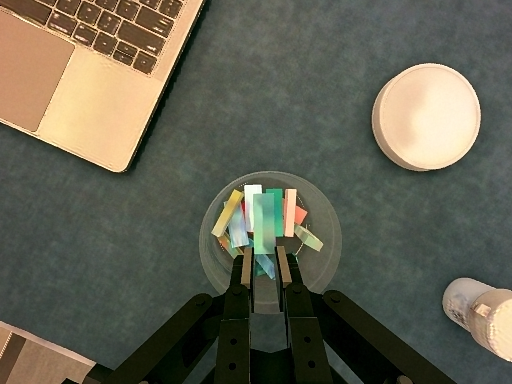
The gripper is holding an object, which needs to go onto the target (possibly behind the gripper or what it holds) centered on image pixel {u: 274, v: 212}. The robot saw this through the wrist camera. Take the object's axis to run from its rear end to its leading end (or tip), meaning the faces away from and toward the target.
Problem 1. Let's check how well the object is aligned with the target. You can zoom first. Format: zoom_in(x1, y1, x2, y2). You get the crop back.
zoom_in(210, 160, 330, 280)
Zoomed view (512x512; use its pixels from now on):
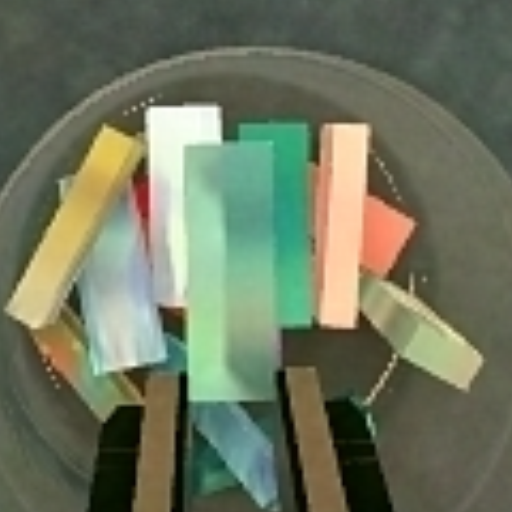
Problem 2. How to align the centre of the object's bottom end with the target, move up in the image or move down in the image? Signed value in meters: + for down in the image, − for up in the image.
-0.003
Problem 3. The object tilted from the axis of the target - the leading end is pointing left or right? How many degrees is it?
Unclear from this view: somewhere between 16° left and 12° right. I'd look again from closer, or from another side.
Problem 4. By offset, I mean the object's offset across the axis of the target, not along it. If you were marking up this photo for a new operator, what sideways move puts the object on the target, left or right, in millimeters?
Right, 12 mm
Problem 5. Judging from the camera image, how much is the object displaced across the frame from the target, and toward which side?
12 mm toward the left
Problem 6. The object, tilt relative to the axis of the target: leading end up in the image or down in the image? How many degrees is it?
Hard to tell from this view: somewhere between 4° up and 24° down. I'd look again from closer, or from another side.
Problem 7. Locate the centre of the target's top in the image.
[275, 225]
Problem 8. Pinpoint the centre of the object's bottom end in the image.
[228, 267]
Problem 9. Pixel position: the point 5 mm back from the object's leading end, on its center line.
[230, 270]
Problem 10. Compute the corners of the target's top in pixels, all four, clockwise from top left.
[237, 123], [309, 121], [313, 327], [242, 329]
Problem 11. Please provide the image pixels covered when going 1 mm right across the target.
4.8
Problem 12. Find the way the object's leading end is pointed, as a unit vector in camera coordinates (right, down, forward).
[-0.03, 0.03, 1.00]
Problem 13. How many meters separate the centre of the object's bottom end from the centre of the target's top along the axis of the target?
Can't tell exactly from nearly end-on: probably 0.023 to 0.044 m. A look from the side would settle it.
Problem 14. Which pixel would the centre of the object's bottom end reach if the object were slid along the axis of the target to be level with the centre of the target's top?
[215, 242]
